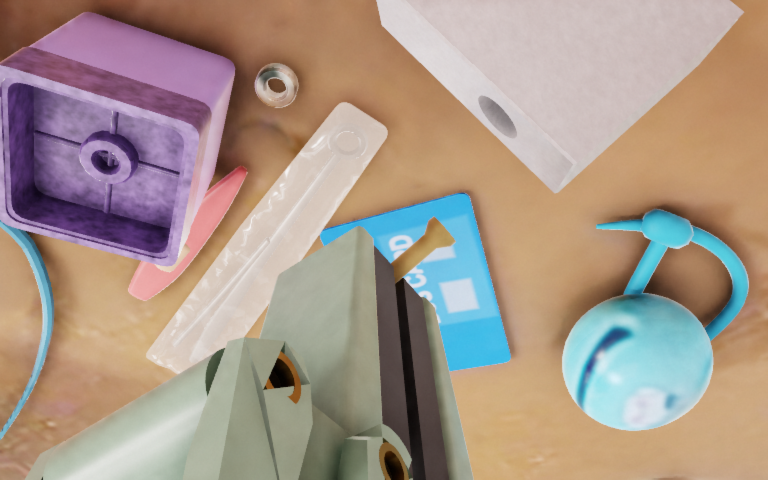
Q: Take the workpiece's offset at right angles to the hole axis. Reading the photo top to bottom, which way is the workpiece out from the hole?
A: Toward the bottom
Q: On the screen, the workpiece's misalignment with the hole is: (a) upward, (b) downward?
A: (b) downward
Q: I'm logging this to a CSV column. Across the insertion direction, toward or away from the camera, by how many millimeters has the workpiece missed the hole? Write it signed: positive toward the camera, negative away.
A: -19
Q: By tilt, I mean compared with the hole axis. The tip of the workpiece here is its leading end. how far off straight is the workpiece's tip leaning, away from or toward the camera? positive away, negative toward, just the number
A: -3°
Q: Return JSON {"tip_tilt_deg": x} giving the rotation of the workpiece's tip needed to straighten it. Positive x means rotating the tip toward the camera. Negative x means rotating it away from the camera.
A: {"tip_tilt_deg": -3}
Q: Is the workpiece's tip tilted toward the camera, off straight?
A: Yes.
